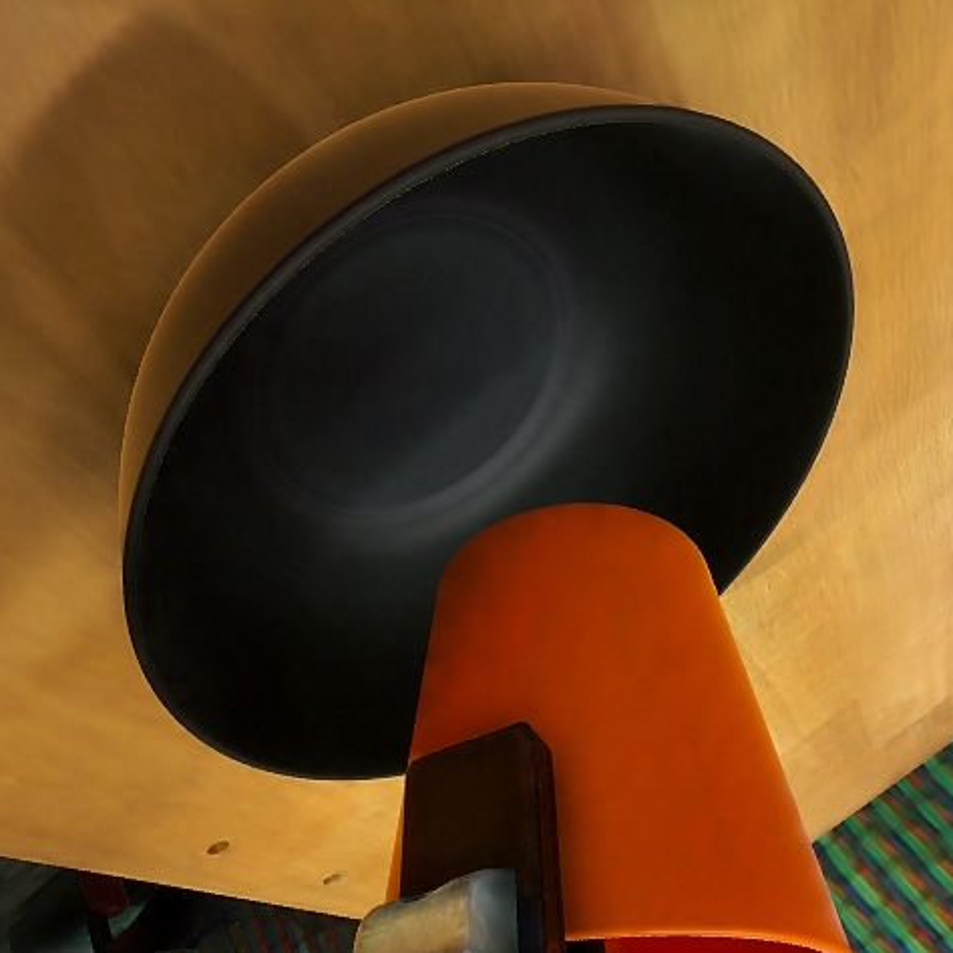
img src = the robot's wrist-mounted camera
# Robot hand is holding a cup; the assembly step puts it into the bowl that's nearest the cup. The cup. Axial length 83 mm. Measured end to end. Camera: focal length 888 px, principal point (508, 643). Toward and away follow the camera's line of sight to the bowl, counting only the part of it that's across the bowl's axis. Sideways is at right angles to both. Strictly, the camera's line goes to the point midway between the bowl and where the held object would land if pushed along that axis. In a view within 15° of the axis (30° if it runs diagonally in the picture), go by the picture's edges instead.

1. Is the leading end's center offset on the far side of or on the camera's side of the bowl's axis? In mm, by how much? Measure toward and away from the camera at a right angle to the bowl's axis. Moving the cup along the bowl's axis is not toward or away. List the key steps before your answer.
Leading end at (571, 581), bowl at (534, 534)
Gap along the axis ≈ 14.2 mm
Pushed straight in, it lands at (538, 539)
Its miss has a component of 5.6 px away from the camera
Scale that way ≈ 2.7 px/mm
Offset = 5.6 / 2.7 = 2.1 mm
So: 2.1 mm to the far side
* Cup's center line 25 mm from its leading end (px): (580, 683)
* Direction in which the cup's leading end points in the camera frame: [-0.04, -0.85, 0.53]
